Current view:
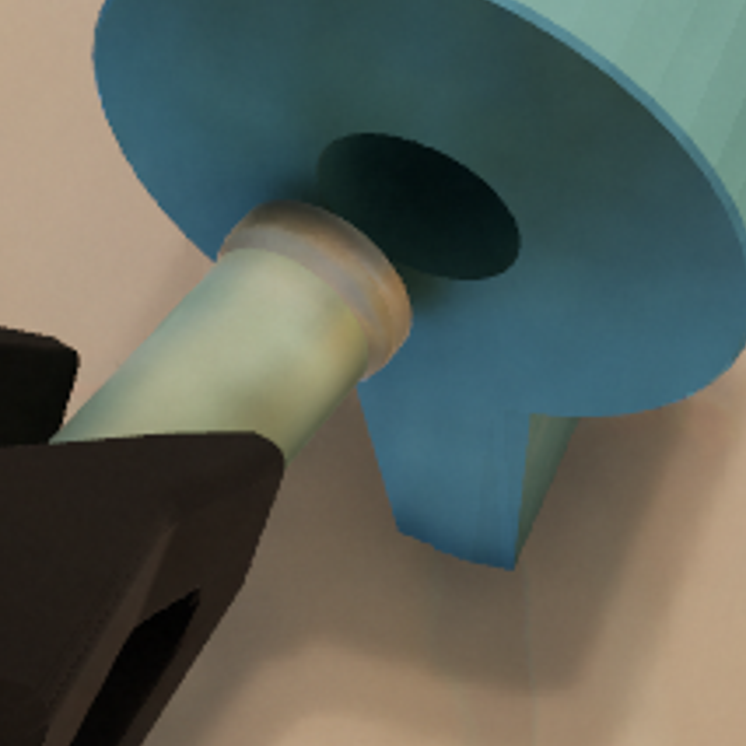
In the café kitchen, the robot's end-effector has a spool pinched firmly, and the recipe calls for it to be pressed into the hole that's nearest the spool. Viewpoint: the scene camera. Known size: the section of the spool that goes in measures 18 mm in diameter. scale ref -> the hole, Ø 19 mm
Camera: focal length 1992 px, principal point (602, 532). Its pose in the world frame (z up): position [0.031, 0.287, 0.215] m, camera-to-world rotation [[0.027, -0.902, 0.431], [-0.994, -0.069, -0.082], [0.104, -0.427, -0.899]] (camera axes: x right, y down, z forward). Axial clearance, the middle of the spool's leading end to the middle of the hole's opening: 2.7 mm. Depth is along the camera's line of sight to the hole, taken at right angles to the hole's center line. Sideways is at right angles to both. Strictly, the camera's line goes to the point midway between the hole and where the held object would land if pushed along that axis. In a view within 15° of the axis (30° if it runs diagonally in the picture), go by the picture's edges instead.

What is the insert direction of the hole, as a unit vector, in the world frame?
[0.95, -0.32, 0.00]
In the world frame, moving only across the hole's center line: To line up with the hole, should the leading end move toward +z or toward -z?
+z
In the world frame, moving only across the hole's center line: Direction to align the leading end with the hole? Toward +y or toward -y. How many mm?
-y, 7 mm
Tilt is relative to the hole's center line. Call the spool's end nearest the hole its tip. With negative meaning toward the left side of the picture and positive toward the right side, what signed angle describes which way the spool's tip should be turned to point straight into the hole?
-11°
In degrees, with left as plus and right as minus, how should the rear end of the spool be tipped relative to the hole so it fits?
-11°
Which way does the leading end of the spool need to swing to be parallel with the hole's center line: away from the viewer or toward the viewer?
Toward
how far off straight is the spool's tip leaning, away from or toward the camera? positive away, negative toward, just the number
+5°
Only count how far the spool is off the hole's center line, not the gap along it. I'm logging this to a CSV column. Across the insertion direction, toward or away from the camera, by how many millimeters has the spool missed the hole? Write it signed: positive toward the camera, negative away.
-12
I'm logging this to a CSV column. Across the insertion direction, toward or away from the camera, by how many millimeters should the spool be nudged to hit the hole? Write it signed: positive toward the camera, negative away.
12
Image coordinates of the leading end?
(331, 272)
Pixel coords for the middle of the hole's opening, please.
(418, 209)
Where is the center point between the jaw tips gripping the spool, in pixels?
(148, 460)
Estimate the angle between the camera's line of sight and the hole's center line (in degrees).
58 degrees
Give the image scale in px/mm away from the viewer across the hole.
6.1
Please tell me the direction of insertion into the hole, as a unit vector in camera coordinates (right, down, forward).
[0.35, -0.83, 0.43]
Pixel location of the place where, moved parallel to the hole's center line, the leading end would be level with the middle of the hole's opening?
(343, 249)
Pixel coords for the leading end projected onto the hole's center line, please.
(405, 233)
